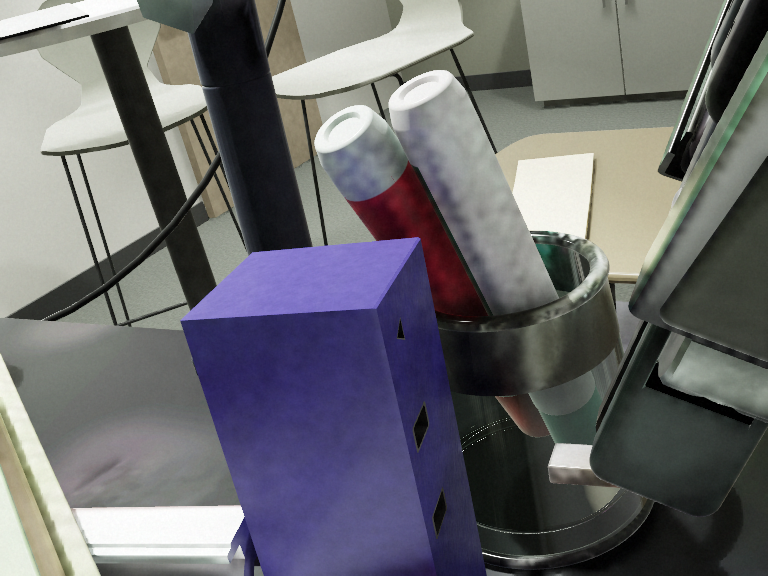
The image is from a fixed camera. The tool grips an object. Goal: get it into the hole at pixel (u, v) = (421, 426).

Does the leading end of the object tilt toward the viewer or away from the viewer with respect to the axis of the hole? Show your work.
If it were straight, the object would be seen about 81° from end-on
It's seen about 78° from end-on
Its back end leans 81 - 78 = 3° toward the viewer, so its leading end points away from the viewer
So: Away
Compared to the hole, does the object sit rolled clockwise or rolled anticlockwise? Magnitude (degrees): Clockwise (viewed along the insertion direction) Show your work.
Across its leading end, its midline runs from (550,453) to (553,471)
Matched to the hole, that would run from (550,453) to (553,471)
So it's rolled about 0°
So: 0°
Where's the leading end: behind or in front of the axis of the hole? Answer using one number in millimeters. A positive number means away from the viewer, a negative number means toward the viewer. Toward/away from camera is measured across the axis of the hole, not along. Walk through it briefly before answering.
Leading end at (552,462), hole at (421,426)
Gap along the axis ≈ 23.2 mm
Pushed straight in, it lands at (431,462)
Its miss has a component of 9.9 px away from the viewer
Scale that way ≈ 1.52 px/mm
Offset = 9.9 / 1.52 = 6.5 mm
So: 6.5
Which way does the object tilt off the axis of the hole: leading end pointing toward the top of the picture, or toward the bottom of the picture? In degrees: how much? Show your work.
Leading end at (552,462)
10 mm back along its center line: (607,466)
If it were straight, that would be at (607,462)
The difference has a component of 3.6 px toward the bottom of the picture
At about 5.67 px/mm, that's 3.6 / 5.67 = 0.6 mm
Its back end leans asin(0.6 / 10) = 3° that way, so its leading end points toward the top of the picture
So: Up, 3°
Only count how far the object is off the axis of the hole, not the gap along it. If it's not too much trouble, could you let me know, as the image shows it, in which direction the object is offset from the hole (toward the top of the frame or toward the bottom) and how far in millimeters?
Toward the bottom of the frame, 6.8 mm
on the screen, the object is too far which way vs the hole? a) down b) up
a
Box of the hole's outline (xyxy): [413, 403, 428, 449]
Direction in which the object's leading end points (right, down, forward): [-0.92, 0.02, 0.40]
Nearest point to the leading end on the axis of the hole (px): (544,424)
